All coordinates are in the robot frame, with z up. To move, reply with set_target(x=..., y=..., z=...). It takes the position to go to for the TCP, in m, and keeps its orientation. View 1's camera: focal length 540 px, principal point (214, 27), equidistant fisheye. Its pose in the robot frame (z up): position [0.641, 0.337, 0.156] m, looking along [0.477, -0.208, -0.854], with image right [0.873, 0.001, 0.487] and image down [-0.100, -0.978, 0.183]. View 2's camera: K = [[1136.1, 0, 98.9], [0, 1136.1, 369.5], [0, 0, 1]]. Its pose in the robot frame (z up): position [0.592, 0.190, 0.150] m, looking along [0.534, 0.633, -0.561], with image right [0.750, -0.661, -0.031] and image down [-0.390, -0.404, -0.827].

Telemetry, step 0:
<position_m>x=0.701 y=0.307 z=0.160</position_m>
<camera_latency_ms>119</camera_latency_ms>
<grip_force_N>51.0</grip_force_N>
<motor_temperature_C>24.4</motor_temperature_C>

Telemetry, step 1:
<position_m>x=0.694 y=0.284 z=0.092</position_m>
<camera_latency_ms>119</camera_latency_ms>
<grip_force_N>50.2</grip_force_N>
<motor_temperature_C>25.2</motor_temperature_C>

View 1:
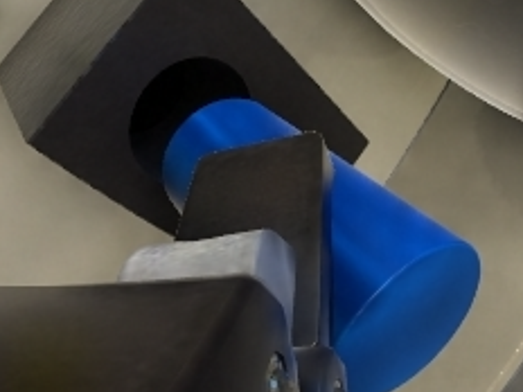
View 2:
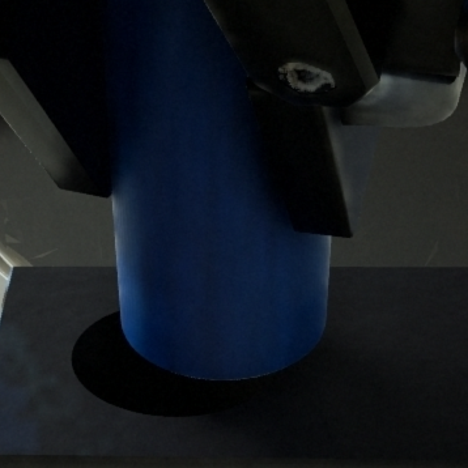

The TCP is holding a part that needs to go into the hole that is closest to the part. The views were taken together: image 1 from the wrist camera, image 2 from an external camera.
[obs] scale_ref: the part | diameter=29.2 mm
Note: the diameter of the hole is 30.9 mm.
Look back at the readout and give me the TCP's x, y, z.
x=0.694 y=0.284 z=0.092

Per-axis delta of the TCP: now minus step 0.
x=-0.007 y=-0.023 z=-0.068

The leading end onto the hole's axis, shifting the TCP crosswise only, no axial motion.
set_target(x=0.691, y=0.290, z=0.092)
